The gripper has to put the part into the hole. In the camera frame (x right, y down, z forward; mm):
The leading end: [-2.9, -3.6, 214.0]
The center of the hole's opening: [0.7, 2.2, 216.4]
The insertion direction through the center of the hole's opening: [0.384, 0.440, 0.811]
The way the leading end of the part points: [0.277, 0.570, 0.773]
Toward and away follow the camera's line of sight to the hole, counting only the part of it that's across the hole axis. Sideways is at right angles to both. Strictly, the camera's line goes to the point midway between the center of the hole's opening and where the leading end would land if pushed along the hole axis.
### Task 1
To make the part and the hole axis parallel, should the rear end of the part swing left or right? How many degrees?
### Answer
9.6° left
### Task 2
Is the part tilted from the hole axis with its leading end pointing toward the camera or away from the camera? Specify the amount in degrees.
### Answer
2.5° toward
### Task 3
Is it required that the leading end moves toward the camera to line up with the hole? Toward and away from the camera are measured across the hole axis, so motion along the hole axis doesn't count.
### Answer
yes
